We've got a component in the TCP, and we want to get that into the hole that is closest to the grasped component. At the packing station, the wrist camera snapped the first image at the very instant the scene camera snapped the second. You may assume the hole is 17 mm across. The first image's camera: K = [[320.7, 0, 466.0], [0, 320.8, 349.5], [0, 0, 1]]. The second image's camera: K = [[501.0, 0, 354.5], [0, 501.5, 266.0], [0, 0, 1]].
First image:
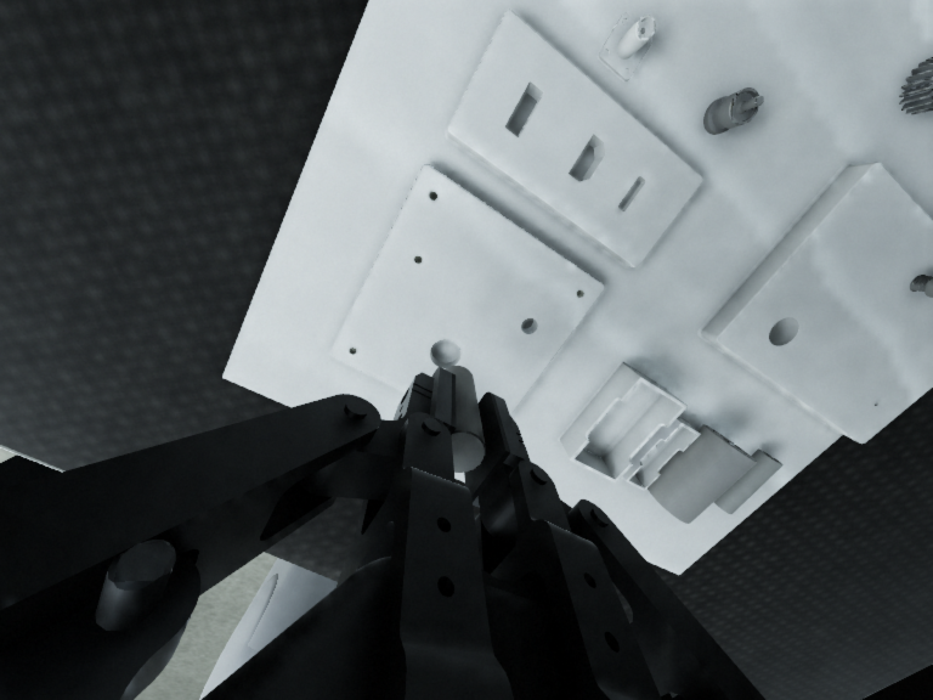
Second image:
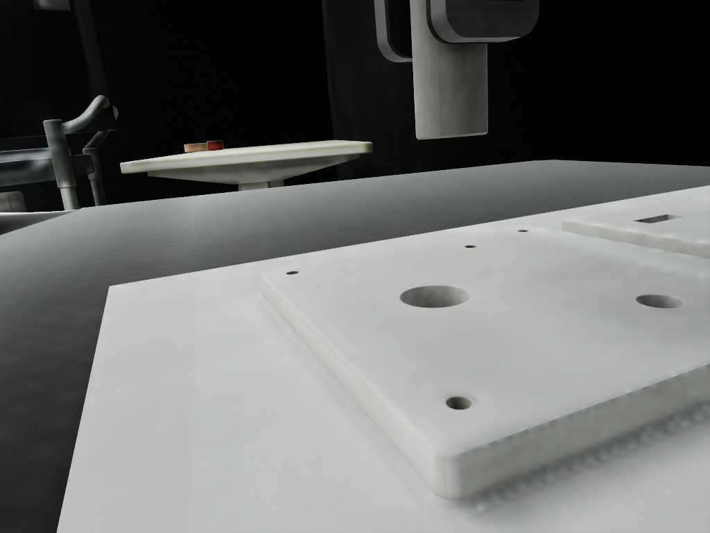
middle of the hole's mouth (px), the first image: (445, 354)
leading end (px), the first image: (456, 381)
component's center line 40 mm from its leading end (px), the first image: (459, 435)
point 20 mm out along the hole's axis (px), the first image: (445, 369)
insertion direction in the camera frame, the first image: [-0.06, -0.36, 0.93]
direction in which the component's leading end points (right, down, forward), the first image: [-0.06, -0.36, 0.93]
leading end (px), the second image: (451, 136)
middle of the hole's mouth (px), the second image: (434, 295)
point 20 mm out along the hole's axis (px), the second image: (431, 216)
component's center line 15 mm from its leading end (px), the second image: (449, 66)
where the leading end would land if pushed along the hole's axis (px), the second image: (456, 295)
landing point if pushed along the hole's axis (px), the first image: (454, 350)
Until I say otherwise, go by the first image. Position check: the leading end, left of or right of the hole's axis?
right
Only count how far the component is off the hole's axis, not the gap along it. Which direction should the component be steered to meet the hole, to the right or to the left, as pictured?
It should be steered to the left.
